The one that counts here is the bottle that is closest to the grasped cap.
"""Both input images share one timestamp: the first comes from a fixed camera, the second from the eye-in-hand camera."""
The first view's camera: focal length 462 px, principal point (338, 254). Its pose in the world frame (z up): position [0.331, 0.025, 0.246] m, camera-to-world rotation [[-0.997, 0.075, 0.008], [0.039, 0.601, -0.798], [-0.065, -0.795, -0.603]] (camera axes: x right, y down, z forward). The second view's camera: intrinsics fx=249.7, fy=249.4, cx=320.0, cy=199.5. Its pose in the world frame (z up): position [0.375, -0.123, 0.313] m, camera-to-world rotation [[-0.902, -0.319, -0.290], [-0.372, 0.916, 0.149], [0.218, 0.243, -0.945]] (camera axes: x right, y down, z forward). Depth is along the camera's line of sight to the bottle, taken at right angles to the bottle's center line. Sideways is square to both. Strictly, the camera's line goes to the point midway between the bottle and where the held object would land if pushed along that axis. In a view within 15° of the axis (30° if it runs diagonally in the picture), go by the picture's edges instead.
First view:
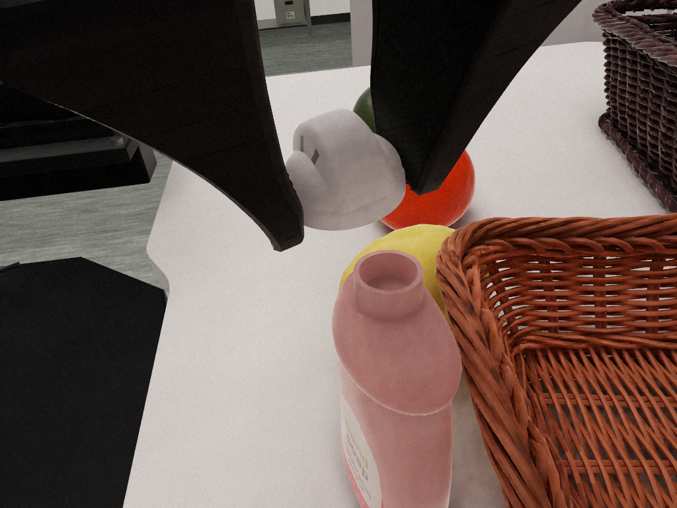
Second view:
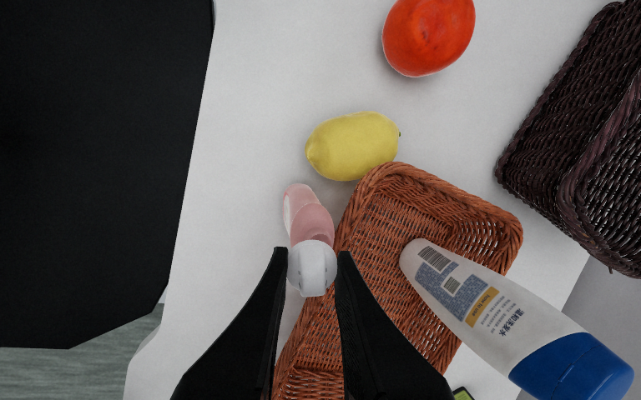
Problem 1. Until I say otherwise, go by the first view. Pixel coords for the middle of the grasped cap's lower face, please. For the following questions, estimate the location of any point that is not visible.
(345, 195)

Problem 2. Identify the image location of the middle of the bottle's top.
(388, 270)

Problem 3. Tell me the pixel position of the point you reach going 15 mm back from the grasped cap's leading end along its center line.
(335, 137)

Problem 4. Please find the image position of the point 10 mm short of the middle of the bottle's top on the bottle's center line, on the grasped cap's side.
(387, 240)

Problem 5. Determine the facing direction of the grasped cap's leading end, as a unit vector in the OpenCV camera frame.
[0.16, 0.74, 0.65]

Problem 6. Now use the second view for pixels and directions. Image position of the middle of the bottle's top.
(319, 245)

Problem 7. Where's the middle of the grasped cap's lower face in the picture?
(311, 262)

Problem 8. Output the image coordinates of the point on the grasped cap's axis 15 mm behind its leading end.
(313, 278)

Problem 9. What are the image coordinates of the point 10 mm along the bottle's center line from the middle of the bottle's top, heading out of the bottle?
(322, 252)

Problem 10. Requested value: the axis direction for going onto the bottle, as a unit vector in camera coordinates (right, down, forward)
[-0.22, -0.24, 0.95]

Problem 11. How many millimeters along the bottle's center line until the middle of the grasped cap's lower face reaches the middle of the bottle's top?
25 mm

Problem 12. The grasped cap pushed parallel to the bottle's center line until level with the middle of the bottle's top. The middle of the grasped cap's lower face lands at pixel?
(303, 243)

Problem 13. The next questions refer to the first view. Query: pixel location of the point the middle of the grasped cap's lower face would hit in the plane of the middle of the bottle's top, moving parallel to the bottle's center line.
(350, 277)

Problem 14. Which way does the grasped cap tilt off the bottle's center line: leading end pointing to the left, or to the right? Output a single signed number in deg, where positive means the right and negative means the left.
5.4

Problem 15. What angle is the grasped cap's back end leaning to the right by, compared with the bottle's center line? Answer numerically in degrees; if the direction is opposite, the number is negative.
-5.4

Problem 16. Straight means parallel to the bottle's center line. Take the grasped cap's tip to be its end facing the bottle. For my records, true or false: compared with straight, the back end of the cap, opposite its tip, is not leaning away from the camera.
True

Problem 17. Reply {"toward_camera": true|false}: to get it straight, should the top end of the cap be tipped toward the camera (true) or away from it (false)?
{"toward_camera": false}

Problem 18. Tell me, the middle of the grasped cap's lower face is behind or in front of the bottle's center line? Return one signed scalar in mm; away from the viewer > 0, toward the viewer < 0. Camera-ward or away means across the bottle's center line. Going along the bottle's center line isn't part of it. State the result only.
-3

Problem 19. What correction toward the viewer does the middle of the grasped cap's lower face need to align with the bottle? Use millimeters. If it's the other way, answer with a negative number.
-3

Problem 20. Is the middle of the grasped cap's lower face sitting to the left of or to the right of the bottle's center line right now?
Left

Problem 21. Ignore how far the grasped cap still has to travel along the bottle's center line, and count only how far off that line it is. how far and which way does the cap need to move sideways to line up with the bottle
10 mm right

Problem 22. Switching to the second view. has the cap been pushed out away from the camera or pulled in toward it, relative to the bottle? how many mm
pulled in toward the camera, 6 mm
